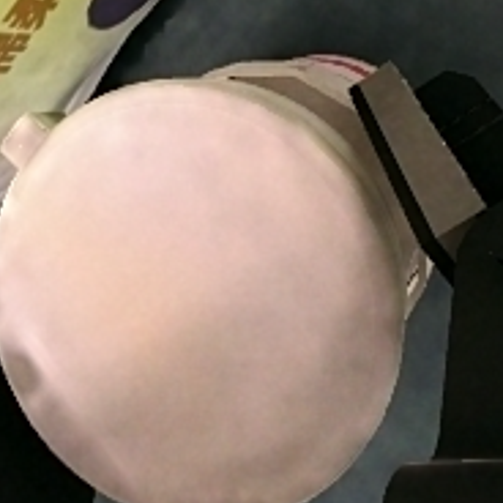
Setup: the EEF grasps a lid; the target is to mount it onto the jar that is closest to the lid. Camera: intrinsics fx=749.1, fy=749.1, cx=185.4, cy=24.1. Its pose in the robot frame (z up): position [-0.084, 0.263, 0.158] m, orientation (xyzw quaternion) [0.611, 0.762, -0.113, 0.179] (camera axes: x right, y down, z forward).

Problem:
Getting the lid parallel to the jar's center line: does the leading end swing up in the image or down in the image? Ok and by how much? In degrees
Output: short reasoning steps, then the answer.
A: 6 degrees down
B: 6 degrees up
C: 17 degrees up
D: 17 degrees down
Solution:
Leading end at (207,270)
10 mm back along its center line: (184,291)
If it were straight, that would be at (176,298)
The difference has a component of 8.5 px up in the image
At about 7.88 px/mm, that's 8.5 / 7.88 = 1.1 mm
Its rear end leans asin(1.1 / 10) = 6° that way, so its leading end points down in the image
=> B
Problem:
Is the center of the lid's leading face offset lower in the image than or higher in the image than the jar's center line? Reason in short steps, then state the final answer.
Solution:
Leading end at (207,270), jar at (261,224)
Gap along the axis ≈ 18.4 mm
Pushed straight on, it lands at (251,231)
Its miss has a component of 7.6 px down in the image
Scale that way ≈ 6.2 px/mm
Offset = 7.6 / 6.2 = 1.2 mm
=> Lower
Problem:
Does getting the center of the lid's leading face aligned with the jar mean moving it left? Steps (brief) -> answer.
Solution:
Leading end at (207,270), jar at (261,224)
Gap along the axis ≈ 18.4 mm
Pushed straight on, it lands at (251,231)
Its miss has a component of 10.0 px left
Scale that way ≈ 6.04 px/mm
Offset = 10.0 / 6.04 = 1.7 mm
=> No
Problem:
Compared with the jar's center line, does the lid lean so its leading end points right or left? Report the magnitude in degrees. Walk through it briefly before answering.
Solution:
Leading end at (207,270)
10 mm back along its center line: (184,291)
If it were straight, that would be at (176,298)
The difference has a component of 8.0 px right
At about 7.42 px/mm, that's 8.0 / 7.42 = 1.1 mm
Its rear end leans asin(1.1 / 10) = 6° that way, so its leading end points left
=> 6 degrees left
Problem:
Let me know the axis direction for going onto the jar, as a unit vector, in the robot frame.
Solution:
[0.00, 0.00, -1.00]
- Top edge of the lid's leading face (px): (213,78)
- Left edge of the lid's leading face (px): (36,247)
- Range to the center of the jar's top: 12.3 cm
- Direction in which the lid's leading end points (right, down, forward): [0.31, 0.06, 0.95]
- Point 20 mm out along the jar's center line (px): (213,268)
